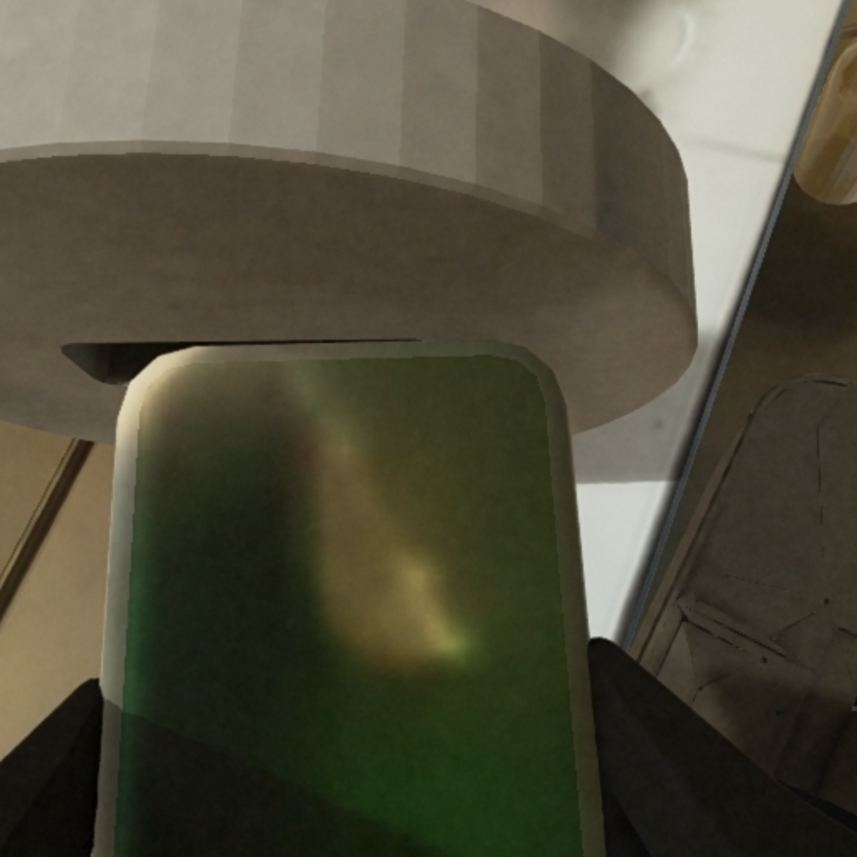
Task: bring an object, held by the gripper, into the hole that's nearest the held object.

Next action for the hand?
Tilt the object's rear end 4 deg left, pivoting on its leading end. Twist it 7 deg counterclockwise, as seen from its rear end. Shift the object 10.6 mm left and 25.6 mm away from the camera. Then guide it straight in.
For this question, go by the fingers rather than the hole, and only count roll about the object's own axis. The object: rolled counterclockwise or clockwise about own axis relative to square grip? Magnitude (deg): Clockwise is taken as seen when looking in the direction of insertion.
counterclockwise, 1 deg
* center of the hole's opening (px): [258, 364]
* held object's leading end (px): [344, 356]
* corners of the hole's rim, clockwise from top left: [49, 343], [440, 338], [451, 383], [102, 386]
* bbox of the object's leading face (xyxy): [150, 329, 532, 381]
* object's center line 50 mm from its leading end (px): [351, 846]
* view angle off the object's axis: 70 deg
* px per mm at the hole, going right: 7.4
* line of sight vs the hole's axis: 72 deg
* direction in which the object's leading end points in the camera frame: [-0.03, -0.93, 0.37]
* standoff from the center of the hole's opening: 7.0 mm
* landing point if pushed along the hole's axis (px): [347, 299]
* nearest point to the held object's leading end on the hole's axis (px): [254, 413]
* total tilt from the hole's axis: 4 deg
